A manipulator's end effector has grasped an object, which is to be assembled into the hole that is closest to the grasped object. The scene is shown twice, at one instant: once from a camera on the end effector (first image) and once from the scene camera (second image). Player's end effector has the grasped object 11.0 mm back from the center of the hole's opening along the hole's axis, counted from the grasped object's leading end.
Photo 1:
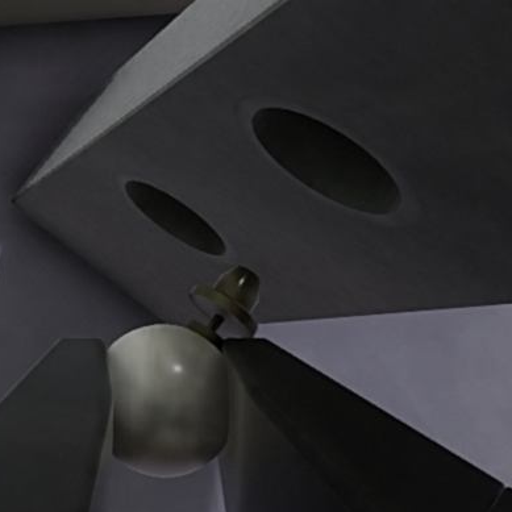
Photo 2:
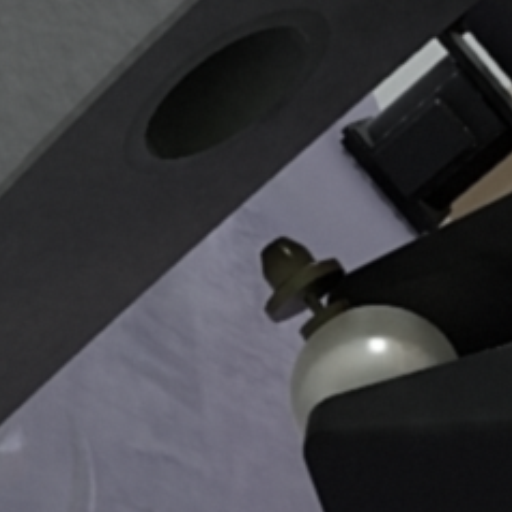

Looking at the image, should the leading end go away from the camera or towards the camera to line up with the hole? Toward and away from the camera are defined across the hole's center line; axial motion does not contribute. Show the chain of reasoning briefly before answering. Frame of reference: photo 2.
Photo 2: leading end at x=272, y=243, hole at x=228, y=94
Photo 1: leading end at x=250, y=272, hole at x=324, y=162
Let g be the gap along the axis, d the offset away from photo 2's camera, and s the offset to the right in photo 2
s ≈ -4.1 mm
In photo 2 it looks 11.0 mm out along the axis: 0.92 g + 0.4 d + 0.01 s = 11.0
In photo 1 it looks 0.0 mm across the axis (right is positive): 0.85 d + 0.52 s = 0.0
Solving: g = 10.9 mm, d = 2.5 mm
Answer: Towards
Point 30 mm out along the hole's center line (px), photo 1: x=136, y=443
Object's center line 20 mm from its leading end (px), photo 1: x=124, y=457
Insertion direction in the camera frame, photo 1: [0.58, -0.76, 0.28]
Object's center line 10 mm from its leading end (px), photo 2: x=346, y=349
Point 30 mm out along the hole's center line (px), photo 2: x=462, y=413
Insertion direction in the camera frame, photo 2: [-0.57, -0.80, 0.18]
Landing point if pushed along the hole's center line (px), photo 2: x=194, y=135
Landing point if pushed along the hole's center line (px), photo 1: x=313, y=177
